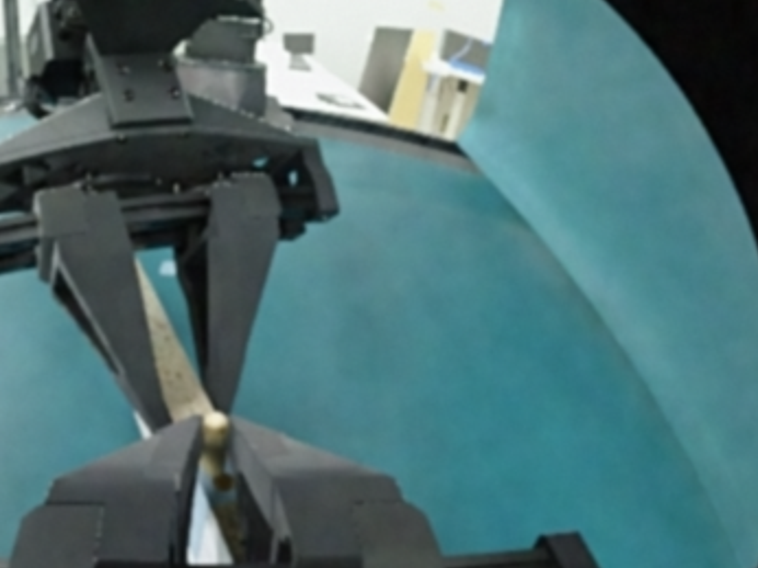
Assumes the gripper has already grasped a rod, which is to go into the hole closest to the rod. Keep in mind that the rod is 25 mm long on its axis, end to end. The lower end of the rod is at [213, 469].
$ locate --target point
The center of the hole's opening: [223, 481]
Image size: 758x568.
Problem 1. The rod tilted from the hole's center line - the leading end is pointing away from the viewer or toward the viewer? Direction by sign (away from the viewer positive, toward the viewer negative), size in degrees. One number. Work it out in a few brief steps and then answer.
Leading end at [213, 469]
20 mm back along its center line: [215, 430]
If it were straight, that would be at [220, 430]
The difference has a component of 1.6 px toward the viewer
At about 2.36 px/mm, that's 1.6 / 2.36 = 0.7 mm
Its rear end leans asin(0.7 / 20) = 2° that way, so its leading end points away from the viewer
=> +2
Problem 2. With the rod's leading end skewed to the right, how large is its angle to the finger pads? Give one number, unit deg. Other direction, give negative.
0
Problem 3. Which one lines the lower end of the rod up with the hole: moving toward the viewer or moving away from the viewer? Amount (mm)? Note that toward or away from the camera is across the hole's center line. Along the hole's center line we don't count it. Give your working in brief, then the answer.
Leading end at [213, 469], hole at [223, 481]
Gap along the axis ≈ 1.6 mm
Pushed straight in, it lands at [213, 471]
Its miss has a component of 7.7 px away from the viewer
Scale that way ≈ 2.32 px/mm
Offset = 7.7 / 2.32 = 3.3 mm
=> 3.3 mm toward
